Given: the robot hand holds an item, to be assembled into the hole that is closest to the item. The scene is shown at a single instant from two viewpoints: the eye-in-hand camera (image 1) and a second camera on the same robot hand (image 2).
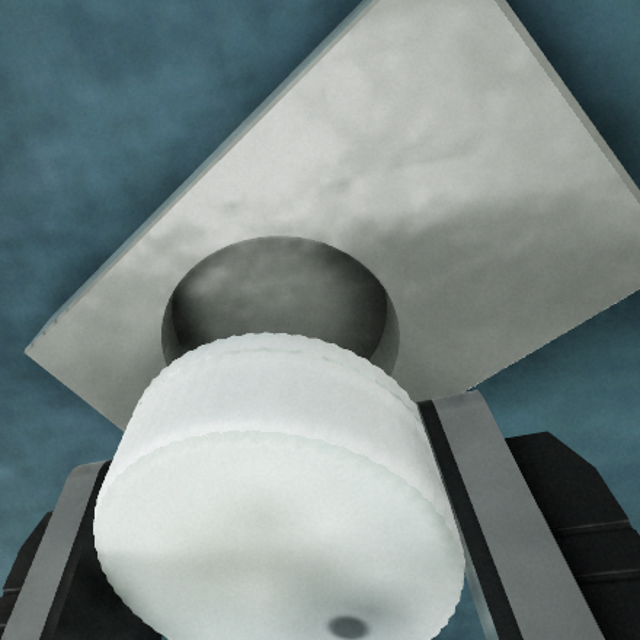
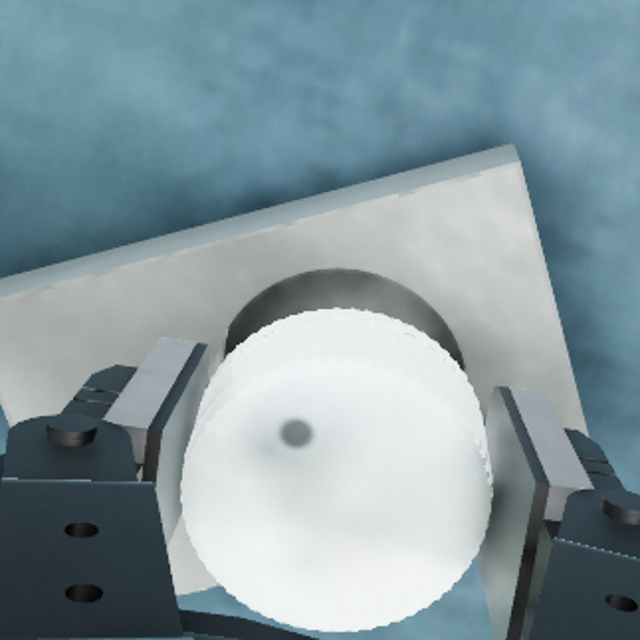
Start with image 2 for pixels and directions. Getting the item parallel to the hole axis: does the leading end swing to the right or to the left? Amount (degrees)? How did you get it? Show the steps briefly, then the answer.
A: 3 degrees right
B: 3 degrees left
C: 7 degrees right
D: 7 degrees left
Leading end at [340, 438]
10 mm back along its center line: [338, 474]
If it were straight, that would be at [335, 472]
The difference has a component of 3.5 px to the right
At about 7.42 px/mm, that's 3.5 / 7.42 = 0.5 mm
Its rear end leans asin(0.5 / 10) = 3° that way, so its leading end points to the left
Answer: A
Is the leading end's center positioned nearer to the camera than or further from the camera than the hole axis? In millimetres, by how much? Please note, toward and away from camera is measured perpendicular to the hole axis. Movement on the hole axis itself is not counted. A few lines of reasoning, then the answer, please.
Image 2: leading end at [340, 438], hole at [339, 389]
Image 1: leading end at [275, 457], hole at [276, 346]
Let g be the gap along the axis, d the offset away from image 2's camera, and s the offset to the right in image 2
s ≈ 1.4 mm
In image 2 it looks 6.9 mm out along the axis: 0.41 g + 0.91 d - 0.01 s = 6.9
In image 1 it looks 15.3 mm out along the axis: 0.54 g - 0.81 d + 0.24 s = 15.3
Solving: g = 23.3 mm, d = -2.9 mm
Answer: Nearer, 2.9 mm
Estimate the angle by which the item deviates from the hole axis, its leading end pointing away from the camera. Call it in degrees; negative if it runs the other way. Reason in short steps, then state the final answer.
If it were straight, the item would be seen about 27° from end-on
It's seen about 28° from end-on
Its rear end leans 28 - 27 = 1° further from the camera, so its leading end points nearer to the camera
Answer: -1
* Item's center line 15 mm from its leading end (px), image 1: [268, 553]
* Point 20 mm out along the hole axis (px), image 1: [277, 423]
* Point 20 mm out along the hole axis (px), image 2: [329, 445]
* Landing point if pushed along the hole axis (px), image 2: [350, 374]
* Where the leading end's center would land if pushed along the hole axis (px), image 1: [274, 361]
